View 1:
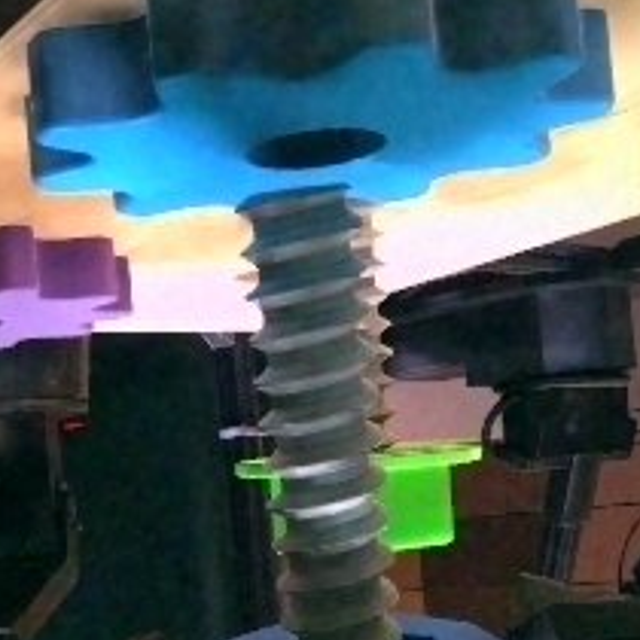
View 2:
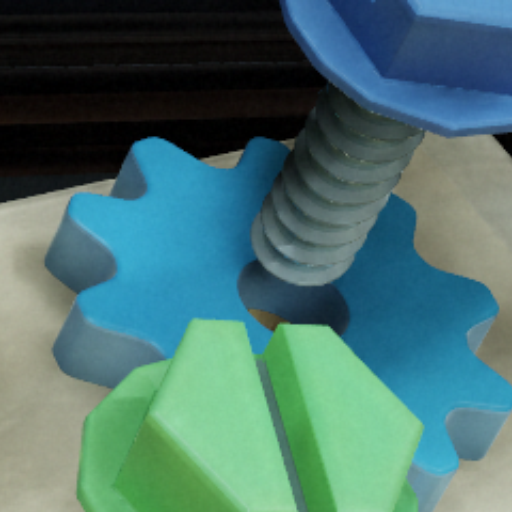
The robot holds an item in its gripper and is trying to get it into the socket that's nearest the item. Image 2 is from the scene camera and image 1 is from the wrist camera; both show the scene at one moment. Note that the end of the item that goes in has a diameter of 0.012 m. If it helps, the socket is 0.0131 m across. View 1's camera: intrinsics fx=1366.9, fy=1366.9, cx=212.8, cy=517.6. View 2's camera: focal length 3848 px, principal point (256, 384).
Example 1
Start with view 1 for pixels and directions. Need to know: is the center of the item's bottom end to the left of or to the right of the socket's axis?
left
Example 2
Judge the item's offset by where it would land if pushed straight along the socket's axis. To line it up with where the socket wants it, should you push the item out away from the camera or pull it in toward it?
Push out
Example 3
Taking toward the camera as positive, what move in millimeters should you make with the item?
-3 mm
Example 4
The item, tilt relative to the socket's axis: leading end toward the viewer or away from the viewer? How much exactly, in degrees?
toward, 14°
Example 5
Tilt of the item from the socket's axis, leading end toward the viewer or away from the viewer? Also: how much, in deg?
toward, 14°
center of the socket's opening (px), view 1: (315, 150)
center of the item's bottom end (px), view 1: (291, 188)
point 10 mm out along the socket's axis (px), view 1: (325, 257)
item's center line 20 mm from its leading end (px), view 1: (313, 403)
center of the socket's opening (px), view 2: (293, 299)
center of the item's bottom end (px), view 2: (292, 250)
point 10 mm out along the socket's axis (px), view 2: (327, 235)
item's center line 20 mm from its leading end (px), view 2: (348, 148)
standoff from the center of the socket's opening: 4 mm
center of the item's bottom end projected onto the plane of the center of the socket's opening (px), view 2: (279, 274)
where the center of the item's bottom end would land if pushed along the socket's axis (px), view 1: (287, 145)
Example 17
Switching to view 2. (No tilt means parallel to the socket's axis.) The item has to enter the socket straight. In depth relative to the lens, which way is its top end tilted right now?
Toward the lens
